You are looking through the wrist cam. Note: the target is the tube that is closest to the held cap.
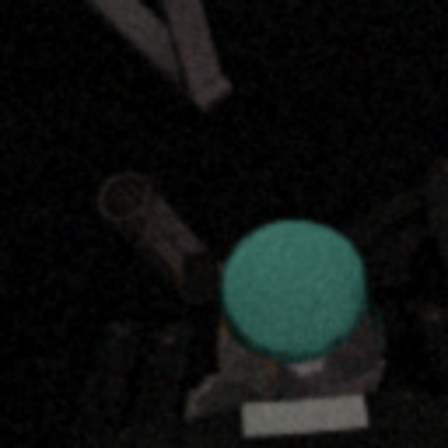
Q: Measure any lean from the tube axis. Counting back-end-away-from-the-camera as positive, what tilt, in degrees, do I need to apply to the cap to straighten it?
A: 10 degrees
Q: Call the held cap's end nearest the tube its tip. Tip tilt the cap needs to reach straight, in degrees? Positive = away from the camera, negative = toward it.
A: -10°
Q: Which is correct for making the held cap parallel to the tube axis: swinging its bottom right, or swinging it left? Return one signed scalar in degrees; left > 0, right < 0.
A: -1
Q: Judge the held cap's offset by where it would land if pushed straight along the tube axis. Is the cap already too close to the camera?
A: No
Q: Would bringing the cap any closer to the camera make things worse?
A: No
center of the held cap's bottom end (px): (292, 296)
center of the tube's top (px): (333, 337)
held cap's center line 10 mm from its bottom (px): (293, 289)
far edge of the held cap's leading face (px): (303, 231)
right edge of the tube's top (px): (389, 342)
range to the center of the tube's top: 23.3 cm
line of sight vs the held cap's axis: 10°
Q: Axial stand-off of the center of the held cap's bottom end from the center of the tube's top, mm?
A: Unclear from this far: about 16 to 40 mm. A closer look would help.
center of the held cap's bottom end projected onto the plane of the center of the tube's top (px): (290, 323)
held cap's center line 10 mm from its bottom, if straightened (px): (293, 282)
